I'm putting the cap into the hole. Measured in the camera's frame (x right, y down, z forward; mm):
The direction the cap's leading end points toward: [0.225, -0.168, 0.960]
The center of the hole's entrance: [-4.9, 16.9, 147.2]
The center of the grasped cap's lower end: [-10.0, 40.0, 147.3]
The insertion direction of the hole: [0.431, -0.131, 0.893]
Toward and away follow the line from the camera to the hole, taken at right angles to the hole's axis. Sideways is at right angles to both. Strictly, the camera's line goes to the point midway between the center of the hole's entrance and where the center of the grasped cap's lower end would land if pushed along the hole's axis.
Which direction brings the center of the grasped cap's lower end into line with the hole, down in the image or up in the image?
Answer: Up

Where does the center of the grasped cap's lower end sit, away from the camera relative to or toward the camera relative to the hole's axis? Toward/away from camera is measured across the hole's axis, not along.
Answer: Away

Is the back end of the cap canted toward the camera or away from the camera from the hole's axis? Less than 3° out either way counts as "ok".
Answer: Toward

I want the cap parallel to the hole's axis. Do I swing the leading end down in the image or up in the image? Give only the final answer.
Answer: Down
